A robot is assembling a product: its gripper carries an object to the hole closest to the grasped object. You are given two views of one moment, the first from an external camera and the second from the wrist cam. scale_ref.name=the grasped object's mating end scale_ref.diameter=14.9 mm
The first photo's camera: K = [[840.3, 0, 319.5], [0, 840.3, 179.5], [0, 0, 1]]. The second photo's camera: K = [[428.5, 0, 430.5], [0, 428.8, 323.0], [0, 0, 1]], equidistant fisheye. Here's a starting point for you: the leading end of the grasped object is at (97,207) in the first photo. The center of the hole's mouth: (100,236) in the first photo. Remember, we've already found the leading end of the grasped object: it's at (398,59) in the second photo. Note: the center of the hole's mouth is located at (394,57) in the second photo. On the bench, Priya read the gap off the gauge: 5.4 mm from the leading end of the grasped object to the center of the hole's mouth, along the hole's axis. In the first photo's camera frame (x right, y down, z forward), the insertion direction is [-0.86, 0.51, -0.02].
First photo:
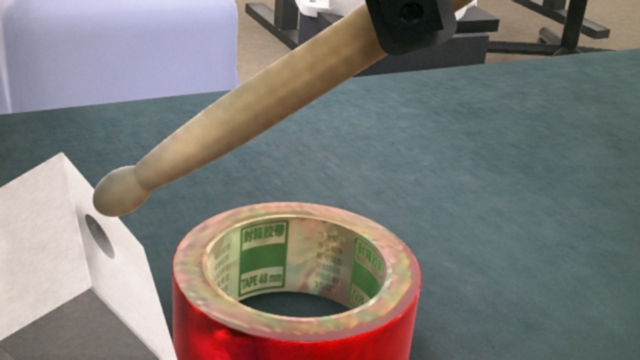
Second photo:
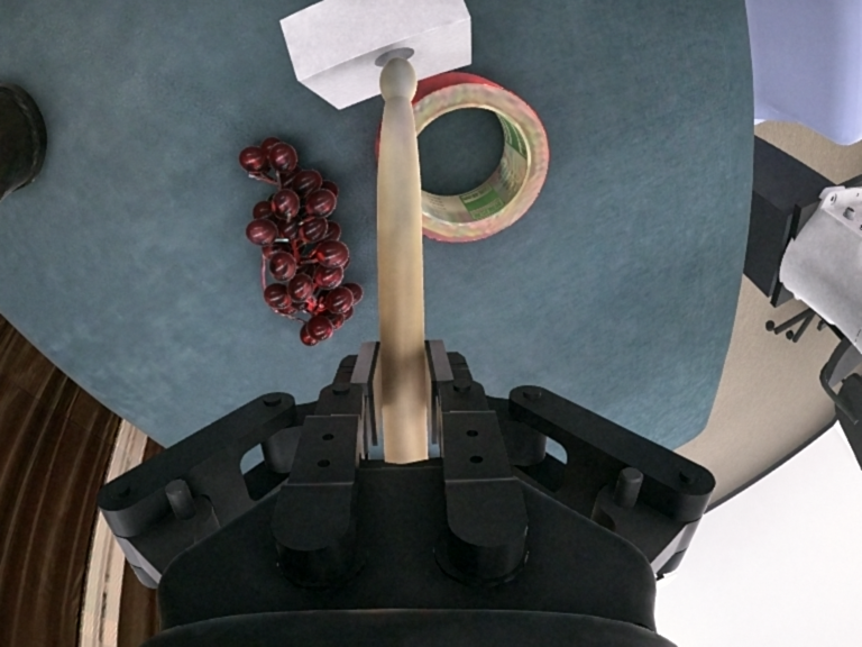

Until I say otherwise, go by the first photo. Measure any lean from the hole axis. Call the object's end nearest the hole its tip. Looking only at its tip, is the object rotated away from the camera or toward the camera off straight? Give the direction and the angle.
Away from the camera, 20°
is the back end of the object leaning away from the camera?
no
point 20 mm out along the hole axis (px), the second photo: (408,96)
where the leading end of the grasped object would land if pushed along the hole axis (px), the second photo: (394,48)
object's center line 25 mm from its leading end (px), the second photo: (398,110)
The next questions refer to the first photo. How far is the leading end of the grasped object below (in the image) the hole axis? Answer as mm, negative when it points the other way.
-8.9
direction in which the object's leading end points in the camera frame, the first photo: [-0.82, 0.48, 0.33]
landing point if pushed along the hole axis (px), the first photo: (83,215)
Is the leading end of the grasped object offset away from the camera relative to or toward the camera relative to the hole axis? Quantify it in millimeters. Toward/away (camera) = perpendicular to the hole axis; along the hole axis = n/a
4.5 mm toward
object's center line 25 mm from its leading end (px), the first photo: (153,172)
